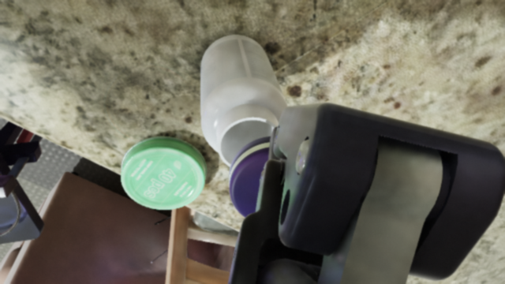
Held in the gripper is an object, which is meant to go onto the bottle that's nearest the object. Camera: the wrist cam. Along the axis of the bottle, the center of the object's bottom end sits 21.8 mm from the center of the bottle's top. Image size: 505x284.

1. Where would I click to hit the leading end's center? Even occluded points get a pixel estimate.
(271,173)
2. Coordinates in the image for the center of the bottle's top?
(250,145)
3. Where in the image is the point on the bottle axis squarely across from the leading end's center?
(256,172)
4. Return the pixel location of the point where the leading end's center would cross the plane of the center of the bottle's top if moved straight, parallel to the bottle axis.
(264,147)
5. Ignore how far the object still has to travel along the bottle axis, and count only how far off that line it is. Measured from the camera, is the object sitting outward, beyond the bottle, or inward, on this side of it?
Outward
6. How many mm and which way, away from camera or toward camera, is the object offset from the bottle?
3 mm away from the camera.
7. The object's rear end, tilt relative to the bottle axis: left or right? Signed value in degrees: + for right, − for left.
-1.9
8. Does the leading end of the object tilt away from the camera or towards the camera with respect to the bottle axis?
Away
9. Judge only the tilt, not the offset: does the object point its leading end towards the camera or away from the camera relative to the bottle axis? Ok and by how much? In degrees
Away, 8.3 deg
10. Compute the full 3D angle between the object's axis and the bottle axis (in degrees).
8.5 deg
